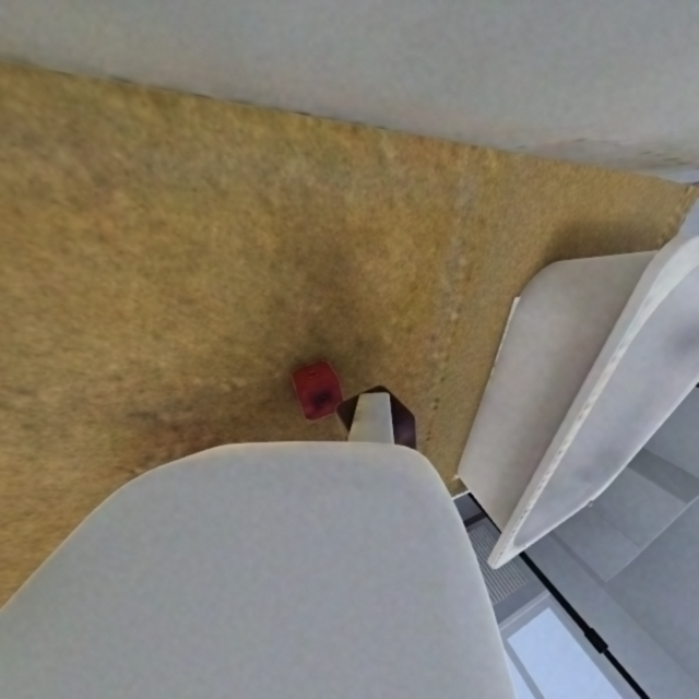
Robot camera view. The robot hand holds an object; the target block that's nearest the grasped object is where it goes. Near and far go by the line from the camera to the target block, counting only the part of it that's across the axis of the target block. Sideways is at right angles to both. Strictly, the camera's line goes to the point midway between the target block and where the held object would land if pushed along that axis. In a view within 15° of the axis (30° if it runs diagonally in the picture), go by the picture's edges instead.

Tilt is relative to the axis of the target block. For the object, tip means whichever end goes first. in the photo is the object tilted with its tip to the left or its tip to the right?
left
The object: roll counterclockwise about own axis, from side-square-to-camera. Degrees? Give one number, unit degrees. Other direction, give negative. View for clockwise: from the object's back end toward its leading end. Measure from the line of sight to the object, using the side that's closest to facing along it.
-18.7
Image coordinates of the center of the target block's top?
(323, 401)
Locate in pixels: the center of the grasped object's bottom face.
(361, 412)
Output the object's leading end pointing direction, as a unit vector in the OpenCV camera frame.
[-0.42, -0.40, 0.82]
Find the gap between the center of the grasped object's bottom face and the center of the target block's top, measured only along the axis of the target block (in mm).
31 mm
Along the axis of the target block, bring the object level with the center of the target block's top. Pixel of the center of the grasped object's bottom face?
(345, 386)
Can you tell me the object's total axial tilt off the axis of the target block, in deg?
3.5 degrees
